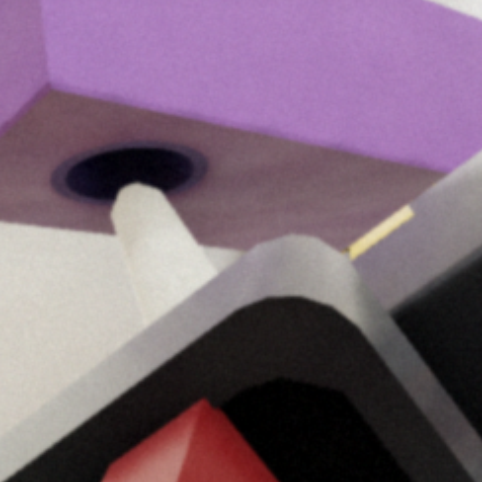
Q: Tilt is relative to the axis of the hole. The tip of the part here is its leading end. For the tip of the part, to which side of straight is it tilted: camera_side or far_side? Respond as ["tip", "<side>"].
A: ["tip", "far_side"]
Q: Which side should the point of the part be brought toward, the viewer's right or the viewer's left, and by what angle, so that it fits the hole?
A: The viewer's right, 18°
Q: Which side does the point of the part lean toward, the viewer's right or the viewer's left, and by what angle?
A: The viewer's left, 18°
